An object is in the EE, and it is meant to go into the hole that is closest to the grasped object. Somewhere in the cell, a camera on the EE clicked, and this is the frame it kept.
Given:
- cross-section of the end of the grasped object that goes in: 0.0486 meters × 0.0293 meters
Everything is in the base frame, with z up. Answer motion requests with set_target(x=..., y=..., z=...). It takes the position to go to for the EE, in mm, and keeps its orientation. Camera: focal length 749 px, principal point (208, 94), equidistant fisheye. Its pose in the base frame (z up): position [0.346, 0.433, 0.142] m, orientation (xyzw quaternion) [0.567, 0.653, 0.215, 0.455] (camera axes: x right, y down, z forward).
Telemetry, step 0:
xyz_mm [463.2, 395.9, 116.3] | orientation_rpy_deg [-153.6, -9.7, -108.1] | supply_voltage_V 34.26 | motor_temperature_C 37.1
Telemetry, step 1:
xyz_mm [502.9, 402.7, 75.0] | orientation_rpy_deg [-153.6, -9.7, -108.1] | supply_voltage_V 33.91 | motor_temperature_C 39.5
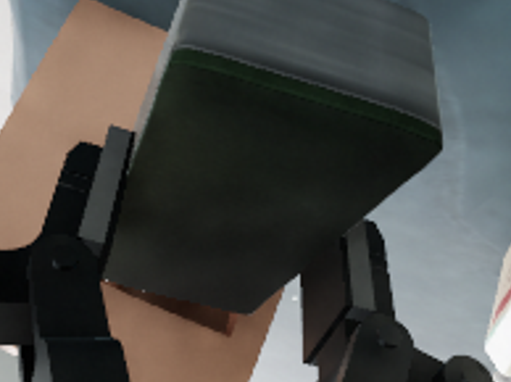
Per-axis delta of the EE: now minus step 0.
[39.7, 6.8, -41.3]

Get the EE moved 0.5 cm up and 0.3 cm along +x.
set_target(x=505.9, y=402.7, z=80.0)

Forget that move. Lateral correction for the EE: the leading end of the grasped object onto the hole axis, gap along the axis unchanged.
set_target(x=502.7, y=402.1, z=75.2)
